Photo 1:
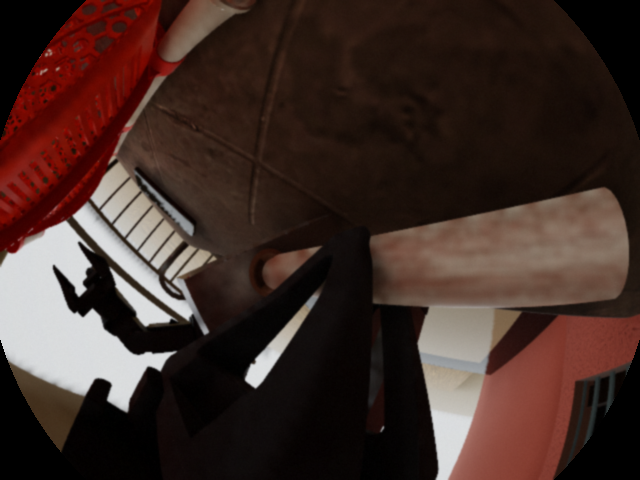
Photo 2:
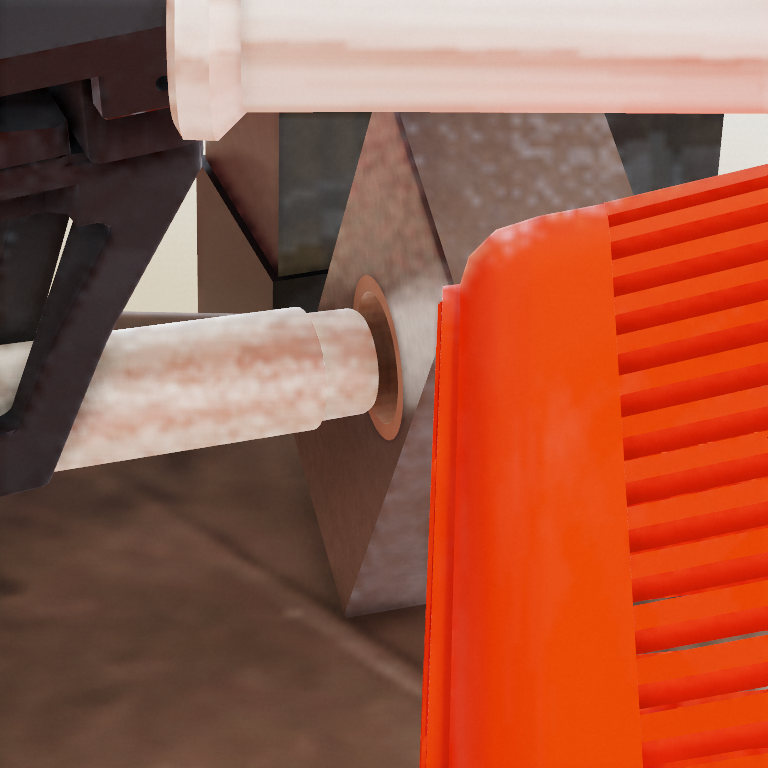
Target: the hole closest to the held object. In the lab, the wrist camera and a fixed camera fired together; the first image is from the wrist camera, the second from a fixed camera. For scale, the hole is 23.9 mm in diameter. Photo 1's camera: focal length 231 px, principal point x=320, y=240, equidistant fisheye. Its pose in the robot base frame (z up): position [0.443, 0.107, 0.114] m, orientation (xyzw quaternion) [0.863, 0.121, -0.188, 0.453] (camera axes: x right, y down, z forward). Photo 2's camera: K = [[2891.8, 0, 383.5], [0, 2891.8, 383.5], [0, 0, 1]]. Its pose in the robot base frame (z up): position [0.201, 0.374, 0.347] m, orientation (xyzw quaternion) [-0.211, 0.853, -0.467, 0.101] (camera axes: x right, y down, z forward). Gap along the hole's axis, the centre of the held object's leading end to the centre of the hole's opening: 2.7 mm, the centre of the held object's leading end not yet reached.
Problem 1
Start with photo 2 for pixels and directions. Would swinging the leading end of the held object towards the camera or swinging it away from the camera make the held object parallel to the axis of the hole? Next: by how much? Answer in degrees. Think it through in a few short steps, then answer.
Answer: If it were straight, the held object would be seen about 75° from end-on
It's seen about 70° from end-on
Its tail end leans 75 - 70 = 5° towards the camera, so its leading end points away from the camera
Answer: towards, 5°
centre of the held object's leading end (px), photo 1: x=276, y=273
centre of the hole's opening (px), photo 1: x=271, y=273
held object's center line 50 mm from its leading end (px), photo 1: x=330, y=271
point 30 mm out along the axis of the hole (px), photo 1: x=301, y=272
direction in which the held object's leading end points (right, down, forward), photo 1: [-0.61, 0.13, 0.78]
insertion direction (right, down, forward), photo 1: [-0.67, 0.12, 0.73]
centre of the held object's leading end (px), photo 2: x=360, y=360
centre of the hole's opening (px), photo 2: x=377, y=357
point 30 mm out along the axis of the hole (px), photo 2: x=214, y=382
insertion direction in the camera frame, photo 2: [0.95, -0.14, 0.27]
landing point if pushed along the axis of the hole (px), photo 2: x=374, y=358
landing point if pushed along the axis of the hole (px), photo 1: x=273, y=273
